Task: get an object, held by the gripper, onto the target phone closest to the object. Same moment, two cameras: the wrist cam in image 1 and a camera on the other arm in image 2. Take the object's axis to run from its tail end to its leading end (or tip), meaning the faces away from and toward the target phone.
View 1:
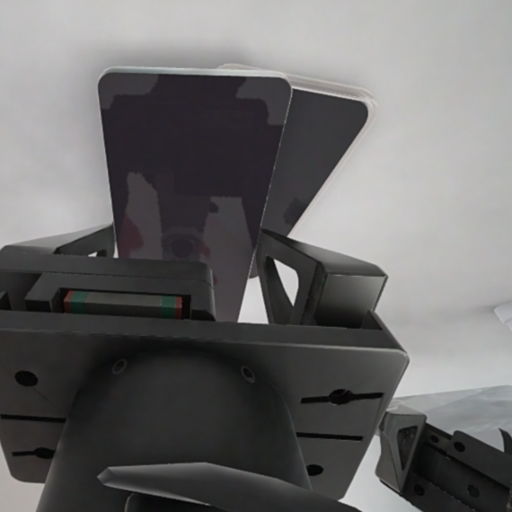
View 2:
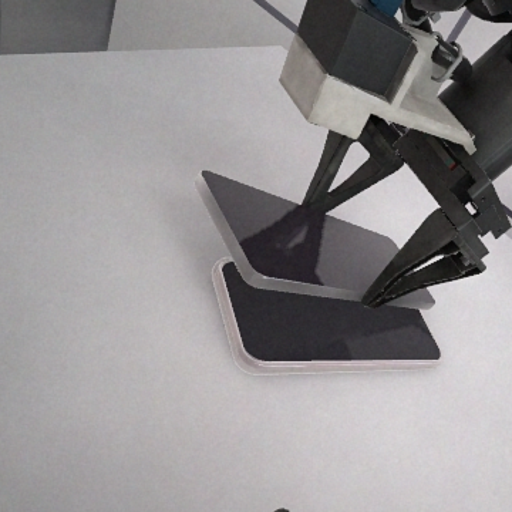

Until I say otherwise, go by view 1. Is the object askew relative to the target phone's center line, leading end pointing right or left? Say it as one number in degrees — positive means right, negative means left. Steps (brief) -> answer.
Leading end at [185, 230]
10 mm back along its center line: [185, 243]
If it were straight, that would be at [185, 245]
The difference has a component of 0.3 px right
At about 1.9 px/mm, that's 0.3 / 1.9 = 0.2 mm
Its tail end leans asin(0.2 / 10) = 1° that way, so its leading end points left
=> -1
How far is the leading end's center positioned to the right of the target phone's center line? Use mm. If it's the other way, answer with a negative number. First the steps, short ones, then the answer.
Leading end at [185, 230], target phone at [243, 208]
Gap along the axis ≈ 17.7 mm
Pushed straight on, it lands at [185, 207]
Its miss has a component of 57.3 px left
Scale that way ≈ 1.73 px/mm
Offset = 57.3 / 1.73 = 33.1 mm
=> -33.1
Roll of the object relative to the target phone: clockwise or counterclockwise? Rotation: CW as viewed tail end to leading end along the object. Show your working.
Across its leading end, its midline runs from [118, 227] to [254, 233]
Matched to the target phone, that would run from [117, 219] to [251, 241]
So it's rolled about 9° counterclockwise
=> counterclockwise
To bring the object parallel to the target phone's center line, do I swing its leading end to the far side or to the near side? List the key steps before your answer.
Leading end at [185, 230]
10 mm back along its center line: [185, 243]
If it were straight, that would be at [185, 245]
The difference has a component of 2.0 px to the near side
At about 1.18 px/mm, that's 2.0 / 1.18 = 1.7 mm
Its tail end leans asin(1.7 / 10) = 10° that way, so its leading end points to the far side
=> near side
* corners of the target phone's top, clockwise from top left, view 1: [217, 72], [381, 103], [257, 281], [163, 269]
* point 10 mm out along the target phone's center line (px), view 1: [245, 221]
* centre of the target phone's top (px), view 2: [347, 316]
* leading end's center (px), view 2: [336, 259]
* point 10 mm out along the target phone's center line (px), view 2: [355, 306]
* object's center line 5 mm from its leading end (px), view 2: [341, 254]
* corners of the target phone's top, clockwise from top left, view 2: [217, 257], [408, 288], [445, 360], [246, 362]
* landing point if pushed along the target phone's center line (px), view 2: [324, 278]
